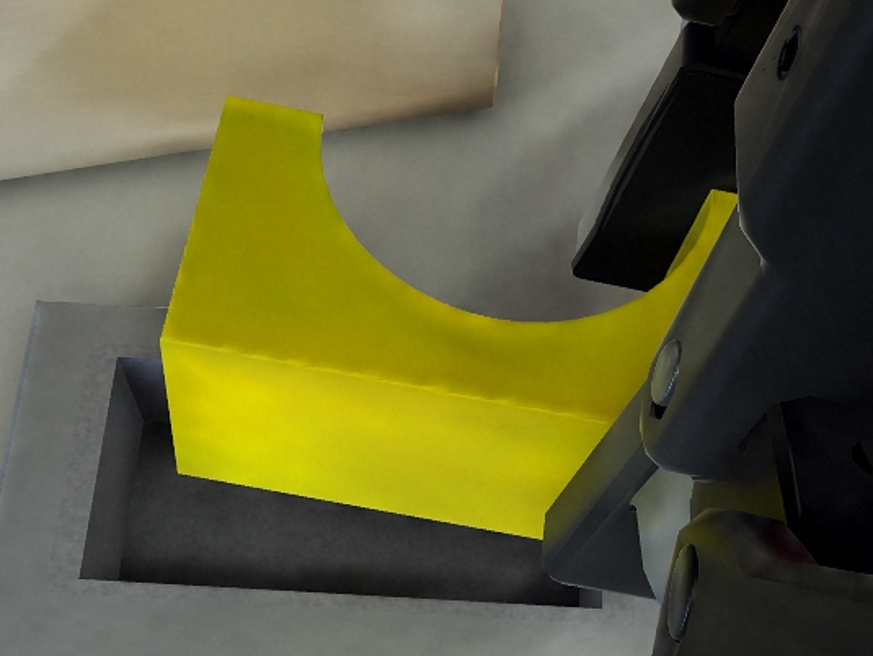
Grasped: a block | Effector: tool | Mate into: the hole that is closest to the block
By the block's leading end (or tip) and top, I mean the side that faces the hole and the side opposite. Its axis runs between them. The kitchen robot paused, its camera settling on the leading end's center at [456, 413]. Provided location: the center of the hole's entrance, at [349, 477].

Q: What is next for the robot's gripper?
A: Swing the block's top 5 degrees left, pivoting on its leading end. Turn it 6 degrees counterclockwise, as seen from its top. Move the block 12.7 mm left and 5.4 mm closer to the camera. Then push it straight in.
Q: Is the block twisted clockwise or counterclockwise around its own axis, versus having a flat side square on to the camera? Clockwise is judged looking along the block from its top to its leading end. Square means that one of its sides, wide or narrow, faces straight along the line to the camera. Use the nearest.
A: counterclockwise
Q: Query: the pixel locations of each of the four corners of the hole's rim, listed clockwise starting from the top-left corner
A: [117, 356], [599, 383], [602, 609], [78, 579]
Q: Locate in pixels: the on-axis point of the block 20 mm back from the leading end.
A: [483, 331]
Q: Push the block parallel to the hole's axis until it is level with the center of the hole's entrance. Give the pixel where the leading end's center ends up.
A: [453, 439]
